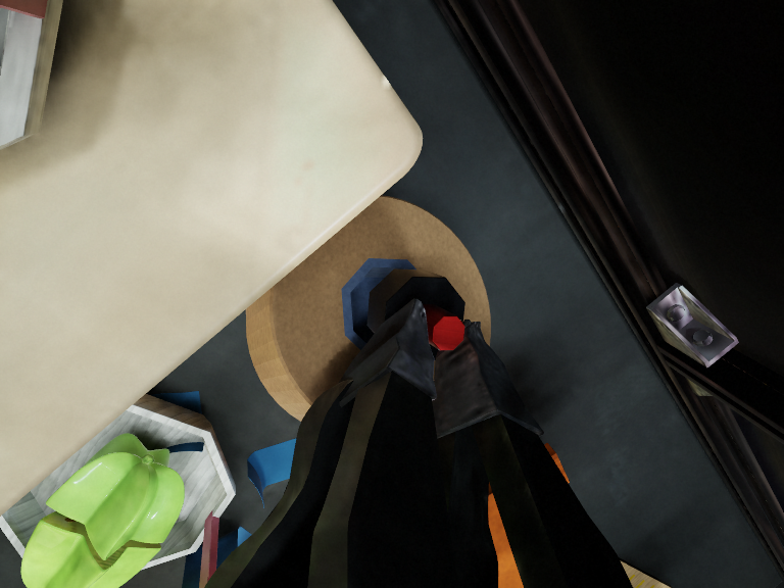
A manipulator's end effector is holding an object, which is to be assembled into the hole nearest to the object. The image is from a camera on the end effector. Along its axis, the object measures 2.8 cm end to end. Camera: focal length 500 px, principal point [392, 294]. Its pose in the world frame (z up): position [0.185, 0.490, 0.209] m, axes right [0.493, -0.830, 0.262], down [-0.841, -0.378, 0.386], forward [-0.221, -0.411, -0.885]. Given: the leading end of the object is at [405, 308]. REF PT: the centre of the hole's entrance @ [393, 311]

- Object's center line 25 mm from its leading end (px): [443, 330]
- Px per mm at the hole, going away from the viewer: 2.8
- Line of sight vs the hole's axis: 29 degrees
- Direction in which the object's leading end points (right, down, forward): [-0.36, -0.19, 0.92]
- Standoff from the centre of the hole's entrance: 7.3 mm
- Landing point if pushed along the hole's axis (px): [394, 312]
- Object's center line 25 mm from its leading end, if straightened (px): [452, 291]
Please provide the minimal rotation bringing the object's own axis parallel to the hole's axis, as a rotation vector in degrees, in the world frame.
[-3, 23, 0]
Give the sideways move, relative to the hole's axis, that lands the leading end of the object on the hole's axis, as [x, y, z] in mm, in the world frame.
[0.3, 0.6, -0.3]
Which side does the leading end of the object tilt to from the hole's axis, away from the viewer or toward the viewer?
Away
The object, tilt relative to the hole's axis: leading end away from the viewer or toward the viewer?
Away
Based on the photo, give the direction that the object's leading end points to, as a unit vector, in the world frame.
[-0.22, -0.01, -0.98]
